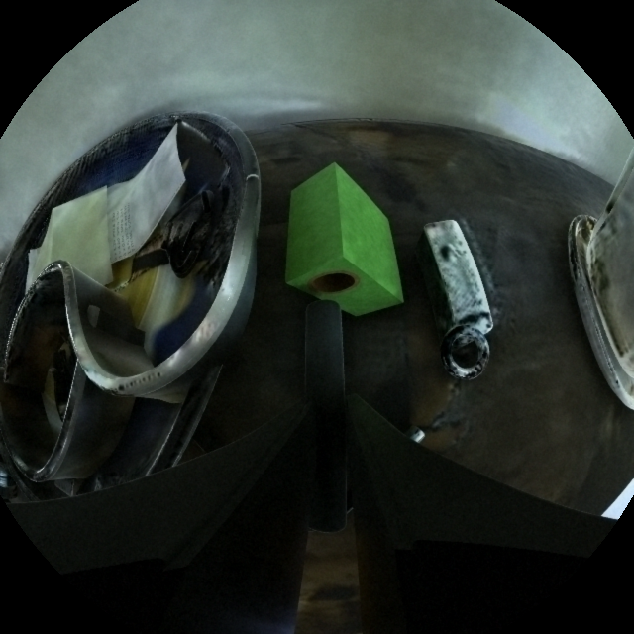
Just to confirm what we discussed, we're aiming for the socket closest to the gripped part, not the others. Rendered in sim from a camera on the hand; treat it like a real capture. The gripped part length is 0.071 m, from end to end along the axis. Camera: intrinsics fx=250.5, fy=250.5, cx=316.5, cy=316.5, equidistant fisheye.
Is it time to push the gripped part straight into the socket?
Not yet. Shift the gripped part 3 mm right and 3 mm toward the camera. Then push it straight in.
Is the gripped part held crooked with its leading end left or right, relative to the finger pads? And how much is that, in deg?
1° right
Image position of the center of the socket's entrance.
(333, 283)
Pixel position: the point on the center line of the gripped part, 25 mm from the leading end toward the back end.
(324, 382)
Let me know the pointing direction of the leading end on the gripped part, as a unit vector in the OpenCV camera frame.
[-0.01, -0.94, 0.35]
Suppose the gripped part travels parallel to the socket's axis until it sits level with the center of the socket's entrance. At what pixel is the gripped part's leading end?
(322, 288)
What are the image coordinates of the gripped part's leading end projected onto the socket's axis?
(334, 300)
